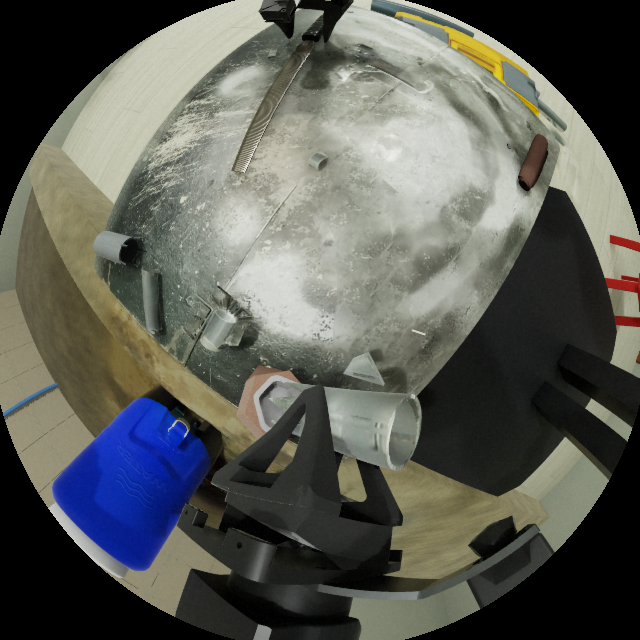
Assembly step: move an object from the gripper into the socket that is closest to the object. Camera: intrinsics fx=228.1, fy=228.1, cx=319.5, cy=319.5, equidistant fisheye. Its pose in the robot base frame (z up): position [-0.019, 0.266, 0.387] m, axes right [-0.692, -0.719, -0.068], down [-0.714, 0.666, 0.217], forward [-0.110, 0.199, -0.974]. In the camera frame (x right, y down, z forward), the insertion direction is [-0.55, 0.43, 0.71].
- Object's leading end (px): [286, 404]
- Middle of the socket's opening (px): [281, 405]
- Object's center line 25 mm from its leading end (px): [303, 410]
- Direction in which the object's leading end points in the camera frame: [-0.63, 0.14, 0.76]
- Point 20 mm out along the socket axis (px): [292, 402]
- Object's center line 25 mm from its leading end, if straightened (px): [300, 400]
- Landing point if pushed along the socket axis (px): [281, 405]

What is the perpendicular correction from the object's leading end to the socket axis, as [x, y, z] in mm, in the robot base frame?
[0.3, 0.0, 0.0]

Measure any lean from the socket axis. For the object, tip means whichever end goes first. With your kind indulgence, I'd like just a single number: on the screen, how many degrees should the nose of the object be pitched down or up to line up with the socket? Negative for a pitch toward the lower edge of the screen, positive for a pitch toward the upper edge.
-17.2°

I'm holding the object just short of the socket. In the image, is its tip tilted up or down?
Up

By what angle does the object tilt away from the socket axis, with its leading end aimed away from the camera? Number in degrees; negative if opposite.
-1.2

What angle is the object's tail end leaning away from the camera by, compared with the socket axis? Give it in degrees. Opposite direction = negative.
1.2

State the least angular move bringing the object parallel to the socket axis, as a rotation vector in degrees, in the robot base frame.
[9, 8, 12]
